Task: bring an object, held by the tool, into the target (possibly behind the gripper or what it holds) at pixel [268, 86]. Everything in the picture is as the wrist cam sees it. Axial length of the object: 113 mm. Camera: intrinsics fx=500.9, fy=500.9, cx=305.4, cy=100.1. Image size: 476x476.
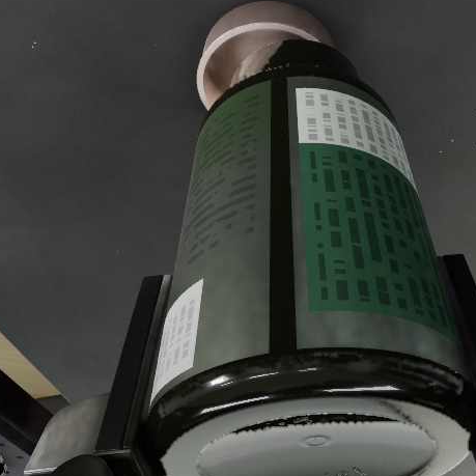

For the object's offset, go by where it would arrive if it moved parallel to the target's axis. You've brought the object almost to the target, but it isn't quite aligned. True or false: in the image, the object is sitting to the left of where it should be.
False
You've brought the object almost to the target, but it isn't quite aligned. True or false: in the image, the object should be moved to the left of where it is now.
True
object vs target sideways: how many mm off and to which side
10.1 mm, right
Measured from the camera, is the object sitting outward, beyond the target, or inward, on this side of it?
Inward
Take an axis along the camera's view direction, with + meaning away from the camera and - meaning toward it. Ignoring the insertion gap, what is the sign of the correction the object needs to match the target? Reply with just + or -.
+
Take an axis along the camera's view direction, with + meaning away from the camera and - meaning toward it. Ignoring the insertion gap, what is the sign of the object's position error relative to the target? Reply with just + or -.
-
